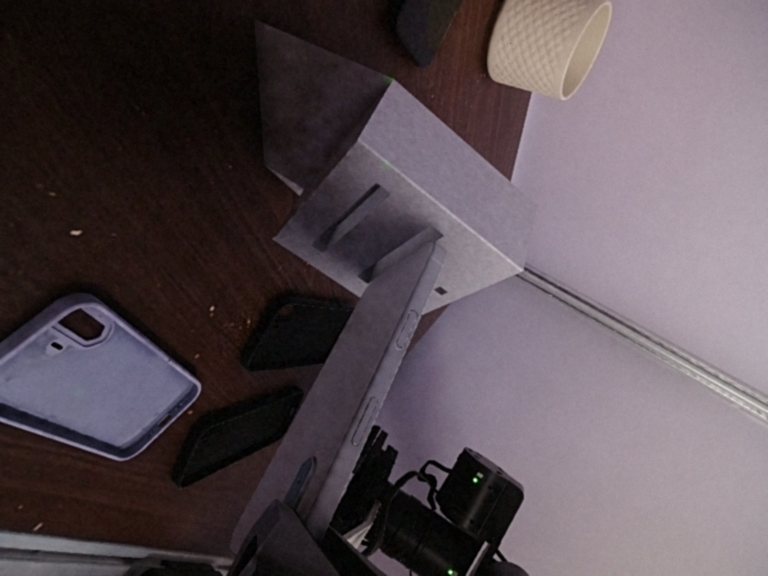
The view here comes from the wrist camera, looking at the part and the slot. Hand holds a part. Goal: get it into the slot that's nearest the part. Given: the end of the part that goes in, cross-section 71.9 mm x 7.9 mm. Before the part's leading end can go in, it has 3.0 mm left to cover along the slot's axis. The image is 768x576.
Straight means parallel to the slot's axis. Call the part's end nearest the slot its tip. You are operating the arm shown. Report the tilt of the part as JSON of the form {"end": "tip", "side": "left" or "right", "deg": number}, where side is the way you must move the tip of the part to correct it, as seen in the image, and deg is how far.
{"end": "tip", "side": "left", "deg": 4}
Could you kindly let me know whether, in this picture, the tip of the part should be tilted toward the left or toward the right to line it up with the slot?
The tip should be tilted toward the left.
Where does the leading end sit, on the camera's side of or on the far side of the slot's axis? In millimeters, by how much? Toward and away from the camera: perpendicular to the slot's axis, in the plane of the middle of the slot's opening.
Camera's side, 3.6 mm
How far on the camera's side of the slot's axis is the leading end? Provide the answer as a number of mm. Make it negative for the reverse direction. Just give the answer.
3.6
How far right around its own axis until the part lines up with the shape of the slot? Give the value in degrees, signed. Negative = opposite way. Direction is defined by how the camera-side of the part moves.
2
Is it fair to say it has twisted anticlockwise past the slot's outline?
Yes
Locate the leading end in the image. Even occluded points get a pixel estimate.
[406, 263]
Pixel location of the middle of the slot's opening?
[395, 258]
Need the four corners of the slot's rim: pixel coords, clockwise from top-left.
[356, 276], [431, 225], [444, 235], [367, 283]
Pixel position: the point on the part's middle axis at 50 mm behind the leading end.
[367, 342]
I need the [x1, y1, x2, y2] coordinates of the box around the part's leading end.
[374, 237, 445, 285]
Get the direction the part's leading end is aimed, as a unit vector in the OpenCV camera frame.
[0.39, -0.76, 0.52]
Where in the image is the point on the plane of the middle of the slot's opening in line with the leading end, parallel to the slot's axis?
[408, 259]
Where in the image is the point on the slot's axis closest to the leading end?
[393, 262]
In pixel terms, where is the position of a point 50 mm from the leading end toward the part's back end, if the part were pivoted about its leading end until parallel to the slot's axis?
[373, 345]
